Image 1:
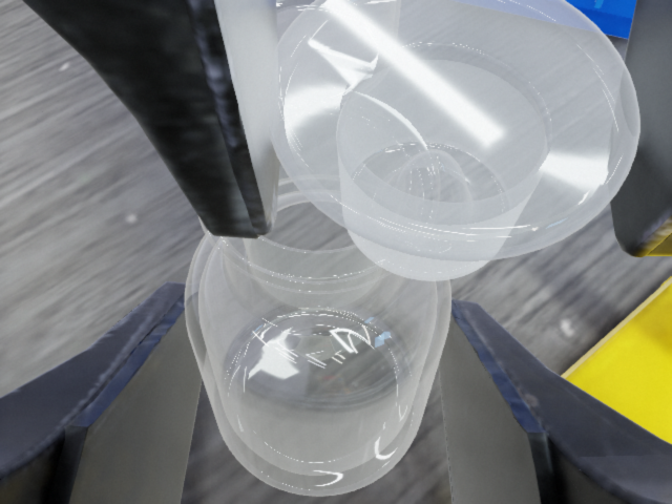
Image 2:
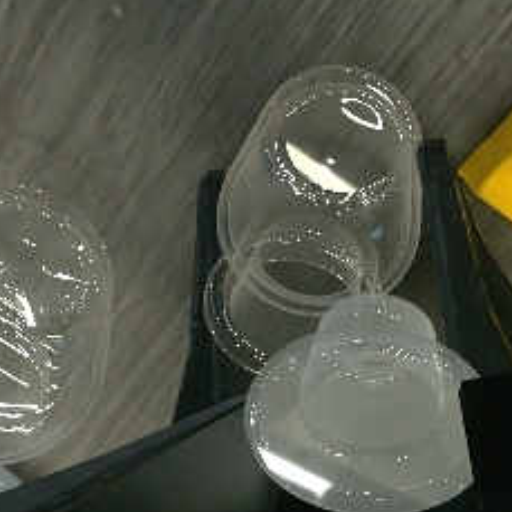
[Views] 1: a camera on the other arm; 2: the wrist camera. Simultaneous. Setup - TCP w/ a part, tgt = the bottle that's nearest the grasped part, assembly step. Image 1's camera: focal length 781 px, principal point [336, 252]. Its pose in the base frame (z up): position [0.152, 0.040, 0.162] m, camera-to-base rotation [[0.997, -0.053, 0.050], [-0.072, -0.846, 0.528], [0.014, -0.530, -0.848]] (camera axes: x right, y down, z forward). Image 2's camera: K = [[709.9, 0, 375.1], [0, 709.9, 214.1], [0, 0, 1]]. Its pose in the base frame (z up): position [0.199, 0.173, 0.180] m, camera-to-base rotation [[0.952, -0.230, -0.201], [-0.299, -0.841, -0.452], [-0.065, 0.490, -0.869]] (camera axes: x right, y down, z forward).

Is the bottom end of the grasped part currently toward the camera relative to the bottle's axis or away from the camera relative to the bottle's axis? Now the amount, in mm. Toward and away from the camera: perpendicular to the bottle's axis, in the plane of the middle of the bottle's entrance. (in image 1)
5 mm toward

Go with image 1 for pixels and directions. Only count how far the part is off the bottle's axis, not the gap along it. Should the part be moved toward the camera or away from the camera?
away from the camera

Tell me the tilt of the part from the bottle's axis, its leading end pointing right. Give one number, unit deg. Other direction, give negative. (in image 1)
-1
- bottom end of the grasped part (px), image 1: [426, 207]
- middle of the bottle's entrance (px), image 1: [316, 173]
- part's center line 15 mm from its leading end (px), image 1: [442, 130]
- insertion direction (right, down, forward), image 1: [-0.01, 0.53, 0.85]
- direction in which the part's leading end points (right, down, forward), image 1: [-0.02, 0.51, 0.86]
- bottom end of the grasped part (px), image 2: [376, 340]
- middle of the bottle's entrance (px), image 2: [293, 317]
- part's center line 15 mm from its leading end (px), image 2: [371, 402]
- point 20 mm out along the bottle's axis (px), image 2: [271, 396]
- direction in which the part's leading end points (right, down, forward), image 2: [0.05, -0.50, 0.86]
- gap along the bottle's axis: 2 mm
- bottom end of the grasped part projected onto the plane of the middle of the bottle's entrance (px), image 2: [376, 334]
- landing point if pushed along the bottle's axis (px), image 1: [424, 215]
